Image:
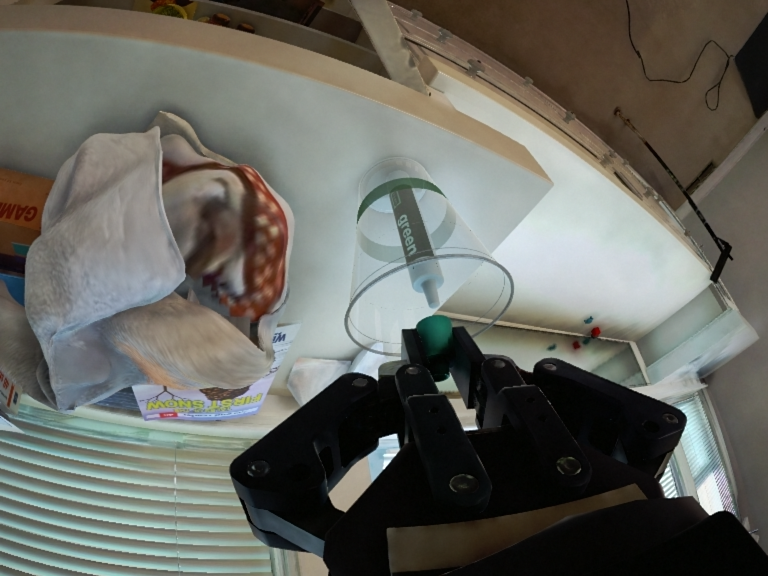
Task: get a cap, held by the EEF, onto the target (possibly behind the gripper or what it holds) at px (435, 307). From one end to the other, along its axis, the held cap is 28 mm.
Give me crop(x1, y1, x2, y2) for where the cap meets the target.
crop(380, 270, 500, 390)
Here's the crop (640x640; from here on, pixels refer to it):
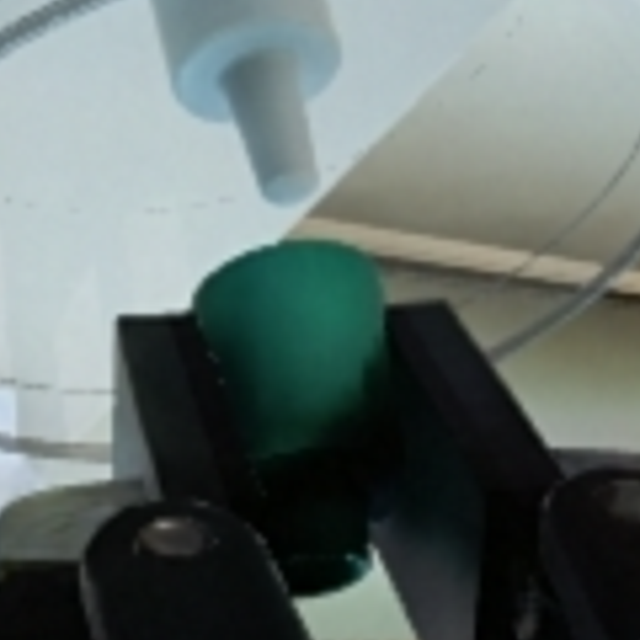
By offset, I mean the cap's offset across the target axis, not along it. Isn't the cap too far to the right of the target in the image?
No
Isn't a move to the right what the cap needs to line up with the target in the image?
Yes
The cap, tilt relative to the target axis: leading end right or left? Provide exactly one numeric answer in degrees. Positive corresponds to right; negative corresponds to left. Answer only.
8
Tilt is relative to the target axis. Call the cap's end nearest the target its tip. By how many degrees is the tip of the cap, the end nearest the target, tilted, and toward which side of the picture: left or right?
8° to the right
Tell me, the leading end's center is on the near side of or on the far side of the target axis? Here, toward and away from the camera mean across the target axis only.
Near side
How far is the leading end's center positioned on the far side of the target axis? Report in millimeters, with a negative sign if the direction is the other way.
-10.1
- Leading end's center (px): [284, 288]
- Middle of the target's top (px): [295, 200]
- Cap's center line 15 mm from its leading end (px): [298, 440]
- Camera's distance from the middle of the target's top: 19.0 cm
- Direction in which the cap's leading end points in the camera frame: [-0.01, -0.80, 0.60]
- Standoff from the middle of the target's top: 14.7 mm
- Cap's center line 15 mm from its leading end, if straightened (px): [325, 437]
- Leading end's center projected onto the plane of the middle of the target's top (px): [246, 154]
